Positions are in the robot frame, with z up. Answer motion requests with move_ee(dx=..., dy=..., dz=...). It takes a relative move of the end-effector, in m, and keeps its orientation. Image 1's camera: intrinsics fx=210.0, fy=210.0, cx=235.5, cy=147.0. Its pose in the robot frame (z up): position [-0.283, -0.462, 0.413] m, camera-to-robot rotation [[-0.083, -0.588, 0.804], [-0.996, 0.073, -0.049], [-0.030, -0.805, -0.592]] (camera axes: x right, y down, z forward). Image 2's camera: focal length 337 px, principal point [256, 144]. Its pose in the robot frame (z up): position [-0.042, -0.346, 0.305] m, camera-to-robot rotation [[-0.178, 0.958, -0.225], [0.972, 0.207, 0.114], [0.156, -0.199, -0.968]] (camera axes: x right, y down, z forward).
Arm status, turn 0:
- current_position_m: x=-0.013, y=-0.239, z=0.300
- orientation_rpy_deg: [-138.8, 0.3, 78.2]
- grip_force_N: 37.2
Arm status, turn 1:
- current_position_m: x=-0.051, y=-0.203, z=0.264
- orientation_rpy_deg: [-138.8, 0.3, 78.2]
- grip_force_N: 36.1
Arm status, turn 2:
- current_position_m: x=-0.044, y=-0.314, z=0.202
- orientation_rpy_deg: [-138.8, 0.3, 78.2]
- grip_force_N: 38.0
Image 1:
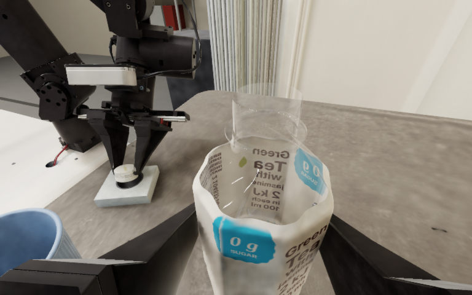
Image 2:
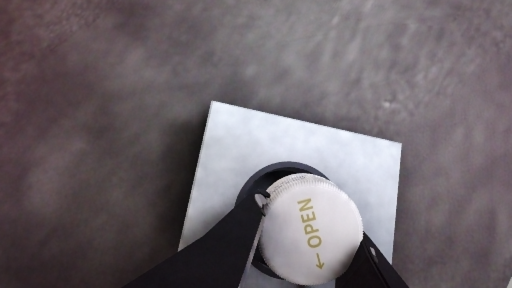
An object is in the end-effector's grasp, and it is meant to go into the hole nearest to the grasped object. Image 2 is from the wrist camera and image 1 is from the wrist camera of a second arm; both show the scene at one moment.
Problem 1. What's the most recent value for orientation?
[-138.8, 0.3, 78.2]
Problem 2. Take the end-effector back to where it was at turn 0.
move_ee(dx=0.031, dy=0.075, dz=0.098)
